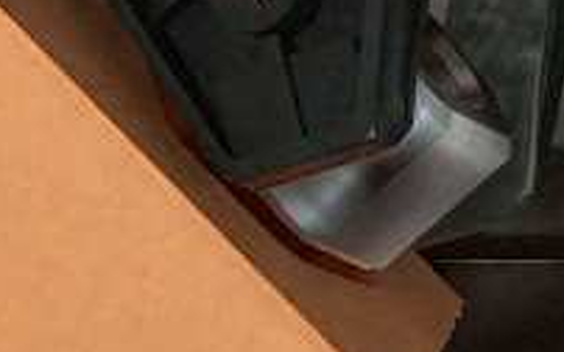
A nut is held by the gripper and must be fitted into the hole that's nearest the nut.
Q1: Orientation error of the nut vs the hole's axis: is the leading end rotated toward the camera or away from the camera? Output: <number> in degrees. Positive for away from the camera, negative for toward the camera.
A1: 1
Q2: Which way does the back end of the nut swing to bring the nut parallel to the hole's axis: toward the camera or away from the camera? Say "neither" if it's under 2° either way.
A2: neither
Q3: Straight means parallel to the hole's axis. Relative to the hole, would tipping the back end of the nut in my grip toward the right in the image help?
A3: No
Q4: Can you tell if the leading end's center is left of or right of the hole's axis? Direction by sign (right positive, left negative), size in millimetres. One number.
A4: 0.4
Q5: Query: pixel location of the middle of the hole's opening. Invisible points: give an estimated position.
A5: (261,170)
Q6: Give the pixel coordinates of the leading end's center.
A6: (275,164)
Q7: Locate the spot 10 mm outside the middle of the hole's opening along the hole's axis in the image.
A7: (347,84)
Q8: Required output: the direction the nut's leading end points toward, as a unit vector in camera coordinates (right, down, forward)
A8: [-0.70, 0.67, 0.23]
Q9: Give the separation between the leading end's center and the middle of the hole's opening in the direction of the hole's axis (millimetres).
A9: 1.2 mm
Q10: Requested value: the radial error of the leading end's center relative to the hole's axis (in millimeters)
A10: 0.4 mm
